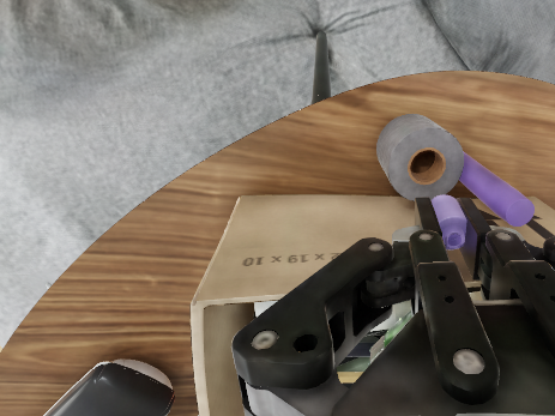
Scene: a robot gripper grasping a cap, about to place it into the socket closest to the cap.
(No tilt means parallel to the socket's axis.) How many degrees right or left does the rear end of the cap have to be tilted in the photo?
9° right.
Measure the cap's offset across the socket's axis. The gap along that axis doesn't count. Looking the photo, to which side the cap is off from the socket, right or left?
Left
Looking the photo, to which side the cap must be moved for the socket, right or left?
Right
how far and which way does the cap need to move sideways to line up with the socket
6.1 mm right
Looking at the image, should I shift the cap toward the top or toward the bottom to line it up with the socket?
Shift it toward the top of the image.
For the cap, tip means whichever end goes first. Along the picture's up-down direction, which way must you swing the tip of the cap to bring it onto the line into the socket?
Downward
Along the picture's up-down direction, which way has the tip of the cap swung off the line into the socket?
Upward
